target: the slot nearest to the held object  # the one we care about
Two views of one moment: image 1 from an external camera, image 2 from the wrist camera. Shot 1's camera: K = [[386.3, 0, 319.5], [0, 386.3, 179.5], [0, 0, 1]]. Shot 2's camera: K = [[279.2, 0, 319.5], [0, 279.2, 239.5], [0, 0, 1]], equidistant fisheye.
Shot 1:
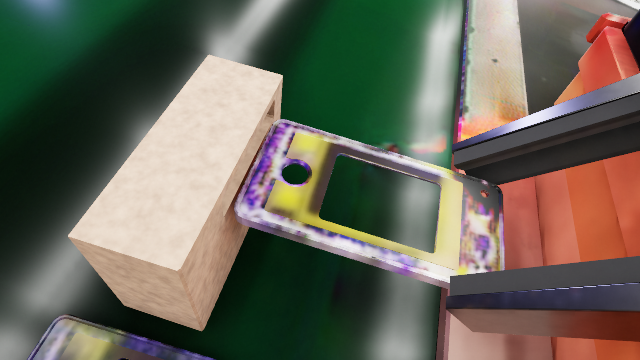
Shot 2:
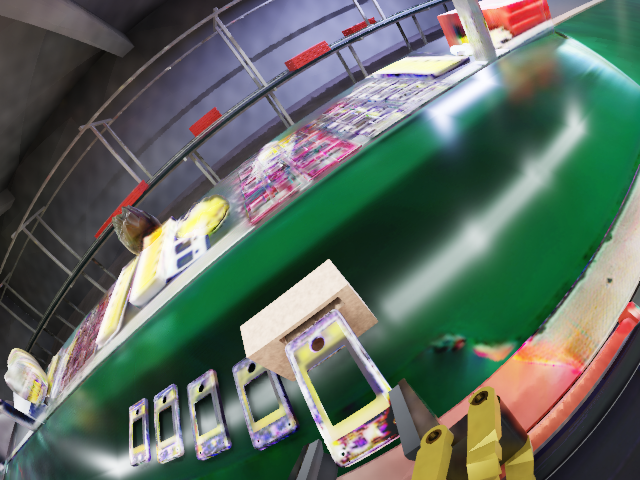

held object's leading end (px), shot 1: (254, 164)
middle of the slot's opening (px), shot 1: (251, 153)
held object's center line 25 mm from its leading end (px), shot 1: (312, 182)
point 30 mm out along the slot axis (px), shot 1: (320, 173)
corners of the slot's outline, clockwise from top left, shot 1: (274, 98), (274, 117), (223, 217), (221, 200)
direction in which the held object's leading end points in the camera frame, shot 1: [-0.96, -0.29, 0.03]
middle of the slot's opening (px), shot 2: (311, 322)
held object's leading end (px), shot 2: (310, 328)
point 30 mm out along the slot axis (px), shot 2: (326, 351)
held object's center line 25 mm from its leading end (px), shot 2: (323, 353)
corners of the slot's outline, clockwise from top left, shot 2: (278, 340), (338, 296), (345, 304), (287, 346)
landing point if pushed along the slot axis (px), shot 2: (309, 326)
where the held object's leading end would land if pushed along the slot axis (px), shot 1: (248, 162)
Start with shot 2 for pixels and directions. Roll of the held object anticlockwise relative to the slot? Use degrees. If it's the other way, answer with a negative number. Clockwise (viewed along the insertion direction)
2
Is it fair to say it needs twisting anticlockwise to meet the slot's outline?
No
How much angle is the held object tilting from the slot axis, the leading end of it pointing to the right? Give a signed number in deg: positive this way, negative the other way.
-1
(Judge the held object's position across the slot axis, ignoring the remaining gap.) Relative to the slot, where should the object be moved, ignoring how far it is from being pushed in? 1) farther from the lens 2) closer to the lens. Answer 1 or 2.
2
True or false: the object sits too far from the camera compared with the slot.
True
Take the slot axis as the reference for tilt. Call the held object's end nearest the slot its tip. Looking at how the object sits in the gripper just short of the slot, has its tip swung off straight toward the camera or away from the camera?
Its tip has swung 2° toward the camera.
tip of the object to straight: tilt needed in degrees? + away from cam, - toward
+2°
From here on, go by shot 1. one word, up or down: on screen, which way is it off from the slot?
down
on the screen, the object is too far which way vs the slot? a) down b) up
a
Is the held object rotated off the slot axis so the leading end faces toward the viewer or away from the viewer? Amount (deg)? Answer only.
2° toward
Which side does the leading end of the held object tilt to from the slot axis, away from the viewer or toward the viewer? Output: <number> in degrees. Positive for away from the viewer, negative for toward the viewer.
-2
